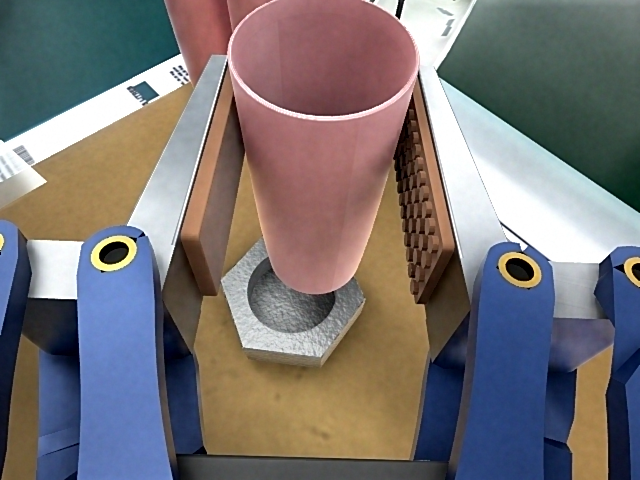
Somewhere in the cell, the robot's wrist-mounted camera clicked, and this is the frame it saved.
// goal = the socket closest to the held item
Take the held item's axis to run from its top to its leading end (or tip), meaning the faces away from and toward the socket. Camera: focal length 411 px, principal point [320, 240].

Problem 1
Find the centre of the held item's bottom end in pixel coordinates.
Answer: [314, 252]

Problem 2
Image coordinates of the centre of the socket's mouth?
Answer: [292, 289]

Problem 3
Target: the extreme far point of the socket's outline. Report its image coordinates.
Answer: [291, 249]

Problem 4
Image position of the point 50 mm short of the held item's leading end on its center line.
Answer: [318, 176]

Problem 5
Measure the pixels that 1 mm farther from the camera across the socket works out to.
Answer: 2.2

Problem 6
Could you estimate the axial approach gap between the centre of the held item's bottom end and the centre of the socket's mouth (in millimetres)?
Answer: 17.0 mm

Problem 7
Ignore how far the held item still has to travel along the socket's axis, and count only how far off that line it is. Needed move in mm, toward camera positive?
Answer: 8.5 mm

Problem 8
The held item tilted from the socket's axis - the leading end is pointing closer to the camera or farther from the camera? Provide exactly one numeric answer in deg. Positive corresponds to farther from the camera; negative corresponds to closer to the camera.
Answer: 0.6

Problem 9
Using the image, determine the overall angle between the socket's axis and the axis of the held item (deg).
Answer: 0.8 deg
